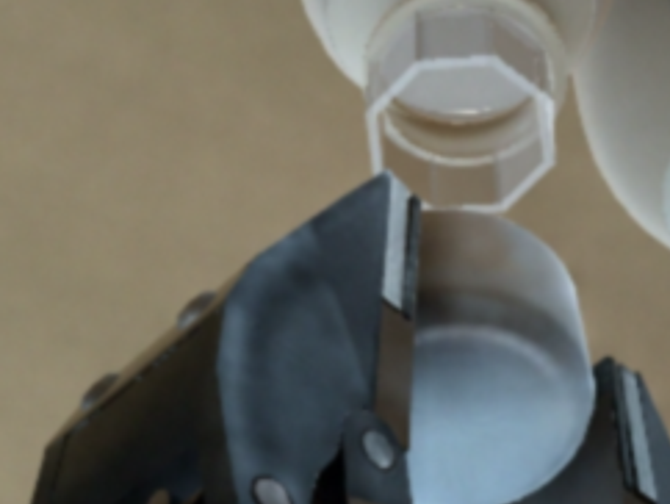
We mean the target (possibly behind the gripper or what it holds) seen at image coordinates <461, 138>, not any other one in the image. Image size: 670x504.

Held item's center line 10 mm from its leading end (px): (448, 372)
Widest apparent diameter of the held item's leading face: 271 px
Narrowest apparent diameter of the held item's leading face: 215 px
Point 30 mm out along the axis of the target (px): (469, 272)
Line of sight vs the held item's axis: 38 degrees
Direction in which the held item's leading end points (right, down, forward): [-0.06, -0.55, 0.83]
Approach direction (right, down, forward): [-0.01, -0.58, 0.82]
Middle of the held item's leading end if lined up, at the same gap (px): (469, 282)
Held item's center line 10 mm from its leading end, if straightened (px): (444, 374)
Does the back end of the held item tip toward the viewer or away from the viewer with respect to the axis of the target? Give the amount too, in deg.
2 degrees toward
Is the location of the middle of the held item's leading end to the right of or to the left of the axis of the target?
Left
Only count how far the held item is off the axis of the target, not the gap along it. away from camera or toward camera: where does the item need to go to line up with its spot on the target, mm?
toward camera, 5.4 mm
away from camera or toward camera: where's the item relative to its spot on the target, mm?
away from camera, 5.4 mm
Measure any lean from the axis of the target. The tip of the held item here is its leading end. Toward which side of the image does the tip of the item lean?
Left
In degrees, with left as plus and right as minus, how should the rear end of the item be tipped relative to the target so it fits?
+3°
